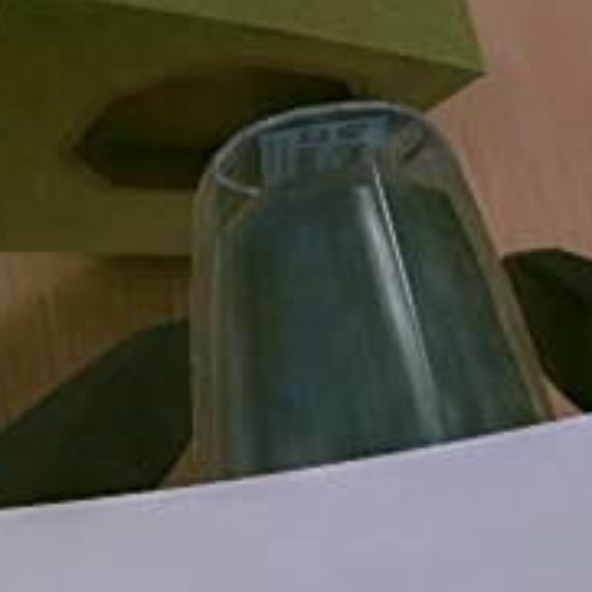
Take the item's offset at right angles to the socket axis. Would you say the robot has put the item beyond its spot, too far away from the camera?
Yes
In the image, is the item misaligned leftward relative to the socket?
No
